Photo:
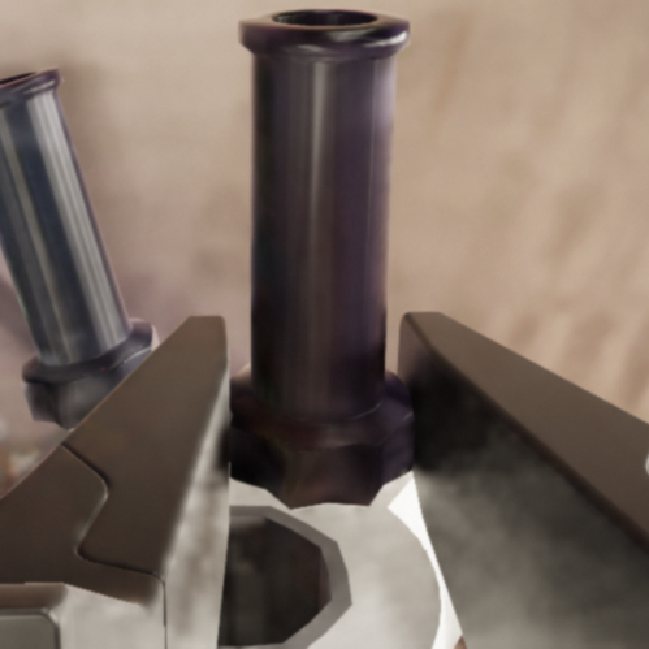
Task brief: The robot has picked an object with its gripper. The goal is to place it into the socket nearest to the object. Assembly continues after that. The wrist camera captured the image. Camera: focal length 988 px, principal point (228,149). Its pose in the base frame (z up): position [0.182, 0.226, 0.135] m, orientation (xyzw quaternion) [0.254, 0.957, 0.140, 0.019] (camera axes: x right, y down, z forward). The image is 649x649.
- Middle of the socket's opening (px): (235,575)
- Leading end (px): (316,457)
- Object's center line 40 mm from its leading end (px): (322,81)
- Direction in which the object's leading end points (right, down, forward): [0.01, 0.96, 0.28]
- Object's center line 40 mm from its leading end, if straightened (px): (328,81)
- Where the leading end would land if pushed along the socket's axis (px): (312,574)
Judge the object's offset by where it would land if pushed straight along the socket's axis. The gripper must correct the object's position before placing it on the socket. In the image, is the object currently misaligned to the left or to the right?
To the right
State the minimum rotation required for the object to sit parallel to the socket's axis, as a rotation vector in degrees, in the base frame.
[0, 0, -1]
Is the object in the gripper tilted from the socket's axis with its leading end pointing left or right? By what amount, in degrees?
Right, 1°
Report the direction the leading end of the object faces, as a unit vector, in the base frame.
[0.48, 0.88, 0.00]
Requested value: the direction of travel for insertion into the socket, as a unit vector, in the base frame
[0.50, 0.87, 0.00]
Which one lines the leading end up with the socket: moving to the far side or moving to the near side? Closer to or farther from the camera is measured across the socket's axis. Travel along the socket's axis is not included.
Near side
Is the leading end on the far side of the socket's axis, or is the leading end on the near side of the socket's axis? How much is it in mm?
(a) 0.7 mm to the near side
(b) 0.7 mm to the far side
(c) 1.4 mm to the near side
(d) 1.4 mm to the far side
b
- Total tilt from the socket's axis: 1°
